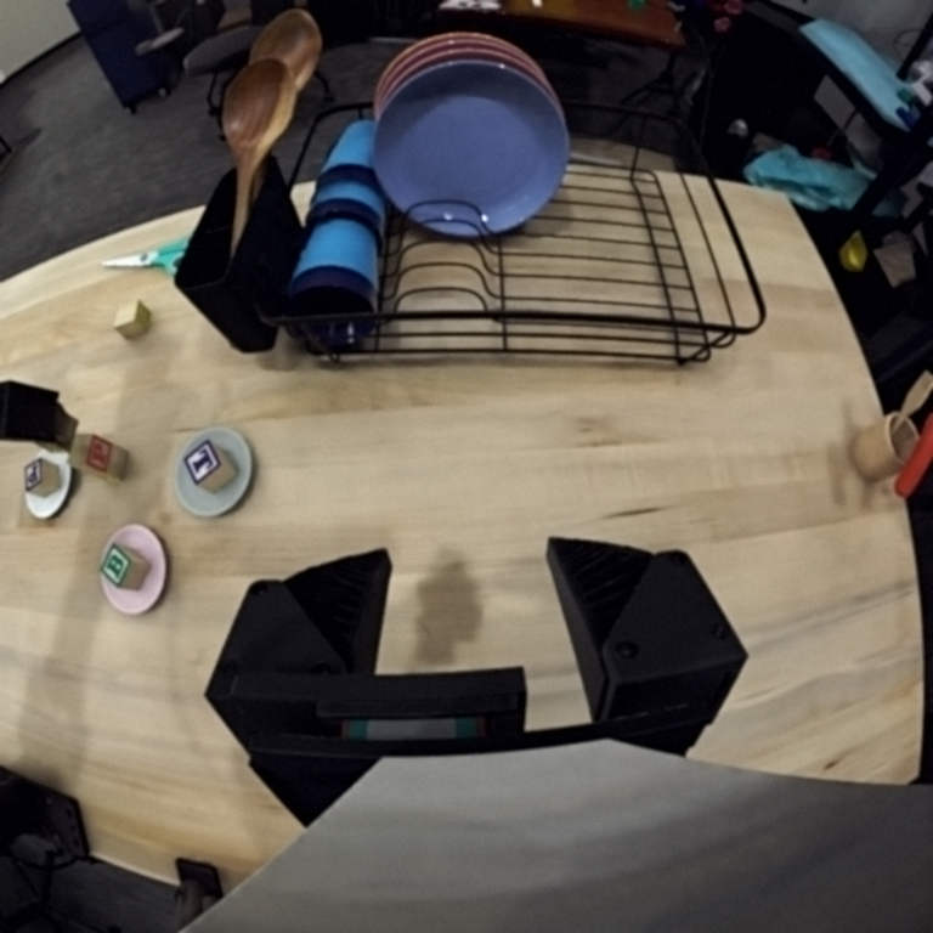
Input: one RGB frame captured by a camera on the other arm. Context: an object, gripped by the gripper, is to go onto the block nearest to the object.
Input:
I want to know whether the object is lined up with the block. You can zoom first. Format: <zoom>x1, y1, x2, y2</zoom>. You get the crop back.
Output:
<zoom>10, 350, 140, 480</zoom>
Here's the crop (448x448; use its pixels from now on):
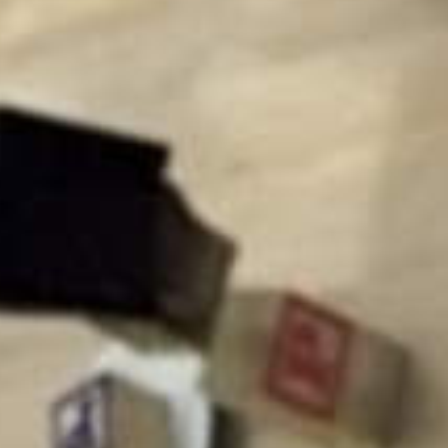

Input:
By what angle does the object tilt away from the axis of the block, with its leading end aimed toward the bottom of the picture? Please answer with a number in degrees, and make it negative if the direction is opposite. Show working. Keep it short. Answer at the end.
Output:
Leading end at (191, 301)
10 mm back along its center line: (165, 285)
If it were straight, that would be at (166, 288)
The difference has a component of 2.2 px toward the top of the picture
At about 4.01 px/mm, that's 2.2 / 4.01 = 0.5 mm
Its tail end leans asin(0.5 / 10) = 3° that way, so its leading end points toward the bottom of the picture
=> 3

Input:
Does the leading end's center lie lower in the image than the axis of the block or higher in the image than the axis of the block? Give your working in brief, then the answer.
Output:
Leading end at (191, 301), block at (240, 339)
Gap along the axis ≈ 19.1 mm
Pushed straight on, it lands at (238, 326)
Its miss has a component of 11.4 px toward the top of the picture
Scale that way ≈ 3.82 px/mm
Offset = 11.4 / 3.82 = 3.0 mm
=> higher

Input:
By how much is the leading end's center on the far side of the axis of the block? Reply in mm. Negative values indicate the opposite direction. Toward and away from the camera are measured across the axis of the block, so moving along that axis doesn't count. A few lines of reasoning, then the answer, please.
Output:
Leading end at (191, 301), block at (240, 339)
Gap along the axis ≈ 19.1 mm
Pushed straight on, it lands at (238, 326)
Its miss has a component of 7.2 px to the far side
Scale that way ≈ 2.27 px/mm
Offset = 7.2 / 2.27 = 3.2 mm
=> 3.2

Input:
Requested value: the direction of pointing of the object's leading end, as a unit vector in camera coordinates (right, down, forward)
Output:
[0.04, 0.35, 0.94]

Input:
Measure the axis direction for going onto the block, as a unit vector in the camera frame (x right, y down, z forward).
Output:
[0.01, 0.28, 0.96]

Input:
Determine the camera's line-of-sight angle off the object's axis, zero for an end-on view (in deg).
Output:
55

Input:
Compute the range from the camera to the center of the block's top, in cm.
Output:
47.5 cm
